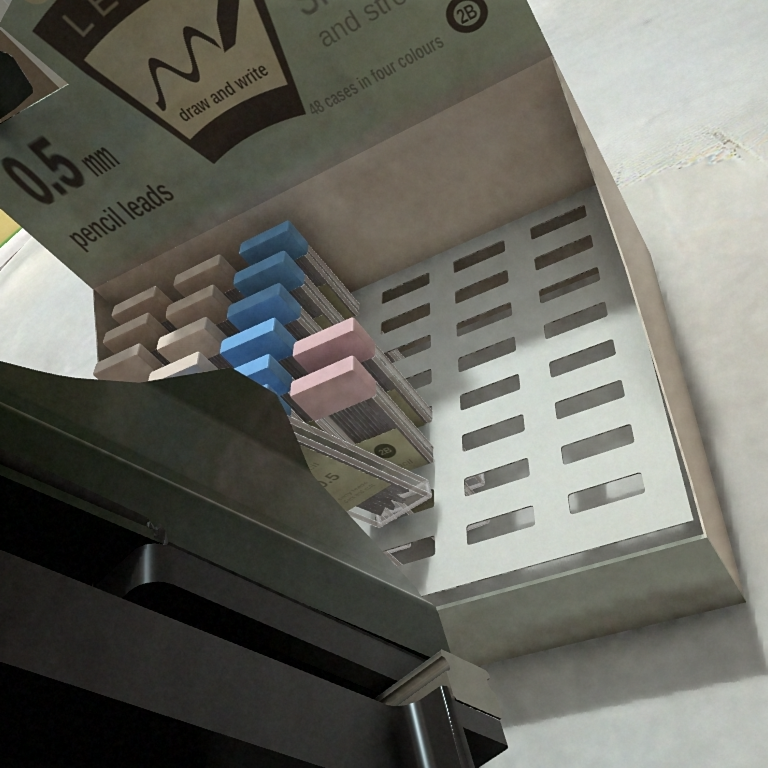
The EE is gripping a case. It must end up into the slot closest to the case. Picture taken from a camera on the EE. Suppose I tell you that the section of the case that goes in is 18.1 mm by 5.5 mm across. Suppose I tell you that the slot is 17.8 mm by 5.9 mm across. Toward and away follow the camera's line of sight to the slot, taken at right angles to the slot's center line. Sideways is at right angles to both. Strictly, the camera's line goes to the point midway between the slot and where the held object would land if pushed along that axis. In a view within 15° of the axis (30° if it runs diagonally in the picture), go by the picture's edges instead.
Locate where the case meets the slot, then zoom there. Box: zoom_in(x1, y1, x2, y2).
zoom_in(260, 320, 480, 540)
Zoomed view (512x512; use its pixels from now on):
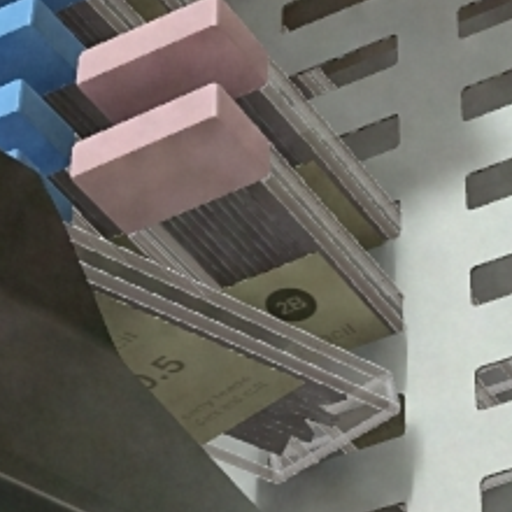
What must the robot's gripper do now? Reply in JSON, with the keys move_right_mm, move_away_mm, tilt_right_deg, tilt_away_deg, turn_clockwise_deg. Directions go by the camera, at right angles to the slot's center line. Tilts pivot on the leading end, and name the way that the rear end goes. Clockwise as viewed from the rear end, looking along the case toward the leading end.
{"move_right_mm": -0.5, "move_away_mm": 2.4, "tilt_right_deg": 15, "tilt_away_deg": 5, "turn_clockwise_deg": 6}
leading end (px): (335, 428)
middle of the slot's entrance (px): (335, 435)
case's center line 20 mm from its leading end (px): (213, 377)
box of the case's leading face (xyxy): [269, 369, 405, 487]
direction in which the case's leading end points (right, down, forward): [0.64, 0.35, 0.68]
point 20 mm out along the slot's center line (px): (240, 339)
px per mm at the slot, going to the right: 9.1
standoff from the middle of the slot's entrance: 3.2 mm
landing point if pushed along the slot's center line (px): (350, 443)
